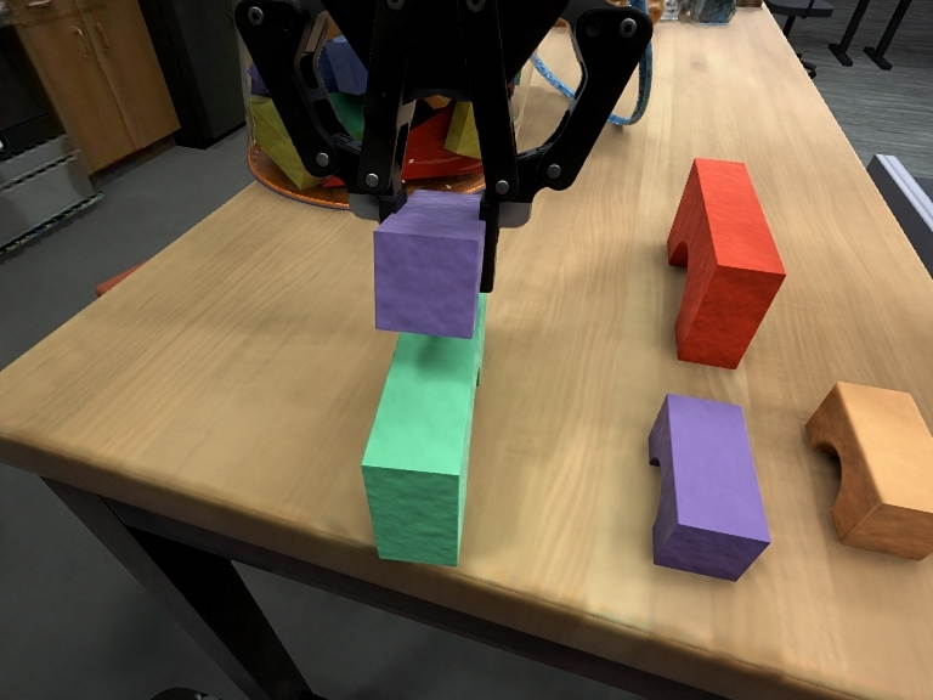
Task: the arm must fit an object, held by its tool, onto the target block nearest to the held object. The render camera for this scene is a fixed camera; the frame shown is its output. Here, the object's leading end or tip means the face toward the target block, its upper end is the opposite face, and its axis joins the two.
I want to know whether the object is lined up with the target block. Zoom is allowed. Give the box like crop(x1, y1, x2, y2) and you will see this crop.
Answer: crop(210, 180, 630, 600)
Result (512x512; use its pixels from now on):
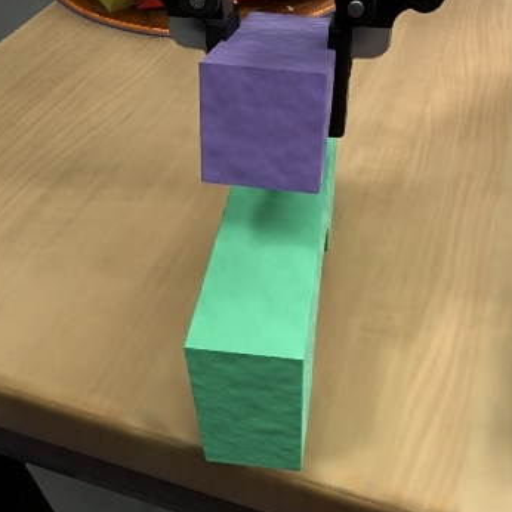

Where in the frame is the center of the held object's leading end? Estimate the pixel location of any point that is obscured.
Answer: [278, 142]

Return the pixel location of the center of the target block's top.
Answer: [278, 188]

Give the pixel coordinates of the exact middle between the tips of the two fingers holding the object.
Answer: [280, 127]

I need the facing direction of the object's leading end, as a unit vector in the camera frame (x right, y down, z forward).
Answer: [-0.06, 0.88, 0.47]

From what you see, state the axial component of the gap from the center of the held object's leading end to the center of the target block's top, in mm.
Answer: 21.6

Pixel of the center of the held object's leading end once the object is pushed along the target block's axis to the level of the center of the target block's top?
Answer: [279, 188]

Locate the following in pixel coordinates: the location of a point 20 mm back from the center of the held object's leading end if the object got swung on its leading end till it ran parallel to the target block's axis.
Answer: [277, 95]

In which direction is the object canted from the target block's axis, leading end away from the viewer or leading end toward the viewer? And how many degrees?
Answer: 15 degrees toward

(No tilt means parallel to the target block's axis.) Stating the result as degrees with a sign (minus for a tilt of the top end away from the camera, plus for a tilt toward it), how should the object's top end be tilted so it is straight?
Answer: +15°

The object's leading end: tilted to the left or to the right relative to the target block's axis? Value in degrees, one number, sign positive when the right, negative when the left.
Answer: -3

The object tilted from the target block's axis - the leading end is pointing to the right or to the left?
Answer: Left

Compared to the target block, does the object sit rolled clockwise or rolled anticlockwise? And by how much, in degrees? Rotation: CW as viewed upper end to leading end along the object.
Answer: 1 degree clockwise
